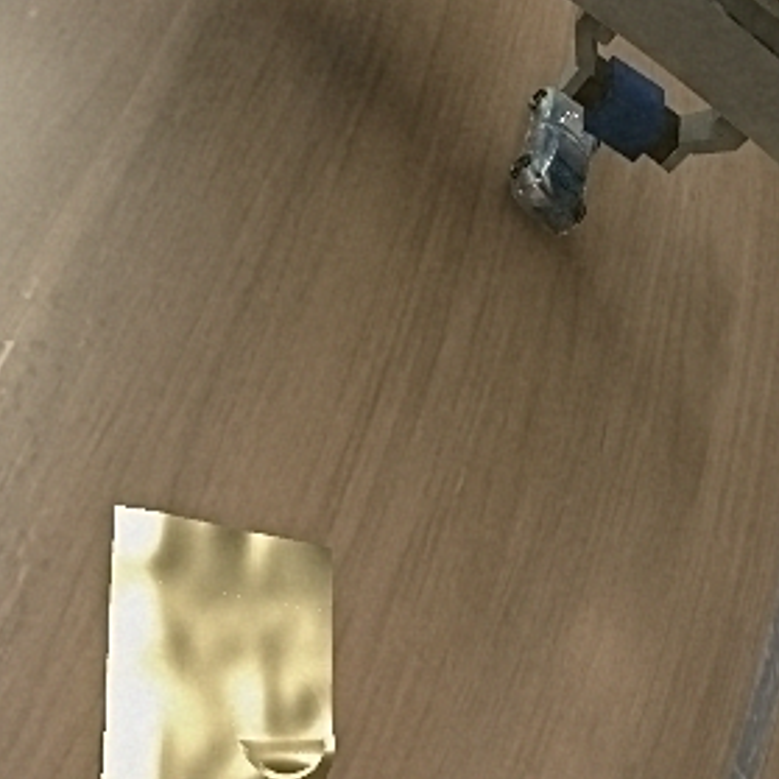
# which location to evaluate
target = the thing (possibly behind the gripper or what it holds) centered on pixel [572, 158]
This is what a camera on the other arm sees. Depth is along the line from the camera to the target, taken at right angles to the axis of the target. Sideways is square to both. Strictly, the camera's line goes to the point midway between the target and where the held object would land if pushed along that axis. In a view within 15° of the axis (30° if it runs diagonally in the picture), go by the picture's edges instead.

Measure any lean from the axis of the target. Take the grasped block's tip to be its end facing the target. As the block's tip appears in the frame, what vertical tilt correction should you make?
Tip tilted up
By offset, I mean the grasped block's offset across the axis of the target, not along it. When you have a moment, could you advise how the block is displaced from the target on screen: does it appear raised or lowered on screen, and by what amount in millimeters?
Raised, 2.6 mm
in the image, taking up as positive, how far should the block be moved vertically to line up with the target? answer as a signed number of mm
-2.6 mm
